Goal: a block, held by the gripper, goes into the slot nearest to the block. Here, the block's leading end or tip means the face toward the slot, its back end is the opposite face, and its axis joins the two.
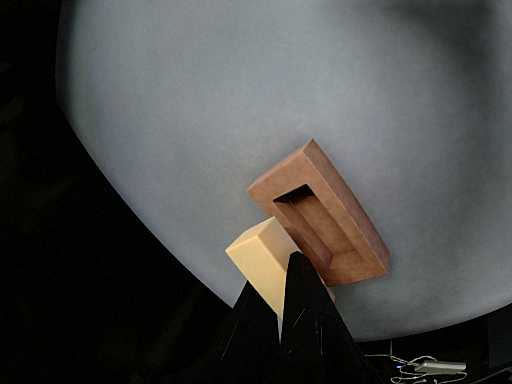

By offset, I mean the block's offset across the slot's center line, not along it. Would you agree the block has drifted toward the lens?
No
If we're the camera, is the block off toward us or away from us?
away from us
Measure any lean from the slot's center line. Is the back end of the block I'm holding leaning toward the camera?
Yes.
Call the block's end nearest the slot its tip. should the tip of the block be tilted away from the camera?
no
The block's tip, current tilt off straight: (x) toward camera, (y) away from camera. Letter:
y
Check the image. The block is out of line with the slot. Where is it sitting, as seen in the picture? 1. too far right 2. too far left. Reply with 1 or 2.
2
